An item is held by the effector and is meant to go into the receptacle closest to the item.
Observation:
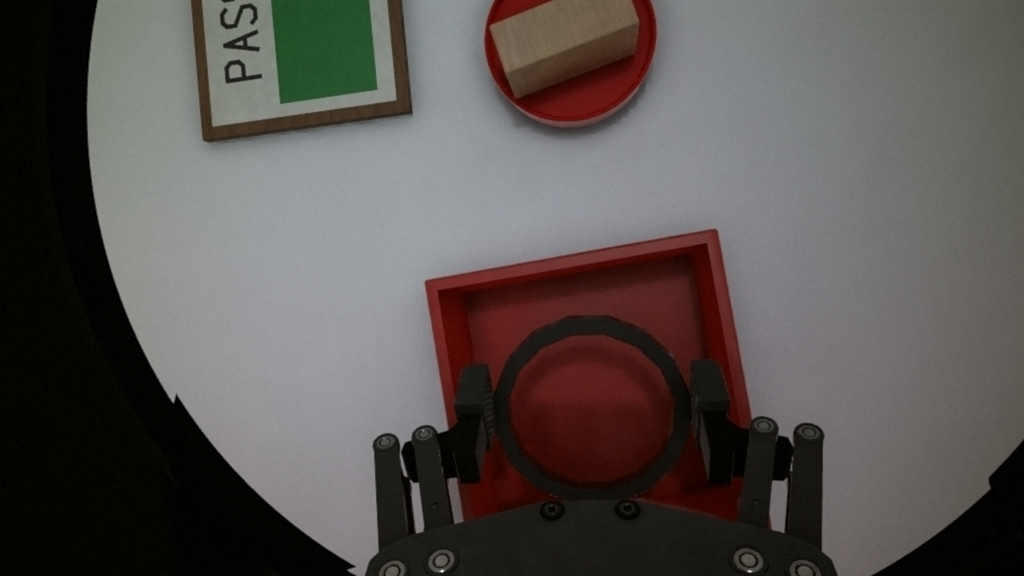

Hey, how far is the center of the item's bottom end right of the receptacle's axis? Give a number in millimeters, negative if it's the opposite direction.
-0.3

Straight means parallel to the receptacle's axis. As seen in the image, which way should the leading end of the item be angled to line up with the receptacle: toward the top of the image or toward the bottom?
bottom

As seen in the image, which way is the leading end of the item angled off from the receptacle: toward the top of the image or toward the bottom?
top

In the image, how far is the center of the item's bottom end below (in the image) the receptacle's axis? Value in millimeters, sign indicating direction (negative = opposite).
+0.3

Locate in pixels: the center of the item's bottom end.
(590, 407)

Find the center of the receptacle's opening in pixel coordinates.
(591, 402)

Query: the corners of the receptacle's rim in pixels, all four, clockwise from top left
(435, 289), (708, 241), (759, 524), (479, 558)

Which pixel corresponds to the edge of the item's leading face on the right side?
(690, 409)

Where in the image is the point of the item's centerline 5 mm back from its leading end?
(590, 413)

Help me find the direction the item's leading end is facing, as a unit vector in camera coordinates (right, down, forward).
[0.12, -0.19, 0.97]

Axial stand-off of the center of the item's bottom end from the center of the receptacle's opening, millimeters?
Unclear when looking along the axis: about 2 to 24 mm. A side view would help.

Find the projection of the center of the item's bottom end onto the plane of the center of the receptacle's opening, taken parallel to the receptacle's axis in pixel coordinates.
(591, 403)

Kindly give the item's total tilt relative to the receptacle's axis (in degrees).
12.3
